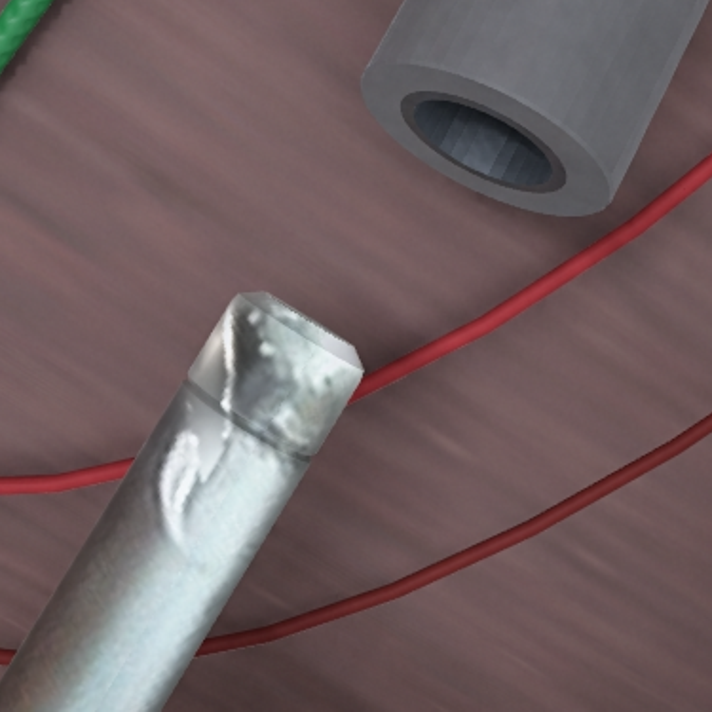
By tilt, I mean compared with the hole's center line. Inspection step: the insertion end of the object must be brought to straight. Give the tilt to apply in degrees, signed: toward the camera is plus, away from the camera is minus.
-14°

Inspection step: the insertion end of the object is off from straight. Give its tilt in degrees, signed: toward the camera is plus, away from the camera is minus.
14°

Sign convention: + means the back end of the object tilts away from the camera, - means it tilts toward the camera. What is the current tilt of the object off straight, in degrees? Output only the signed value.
+14

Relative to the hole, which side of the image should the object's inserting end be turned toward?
Left

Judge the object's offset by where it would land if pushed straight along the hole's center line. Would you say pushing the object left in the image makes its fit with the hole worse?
Yes
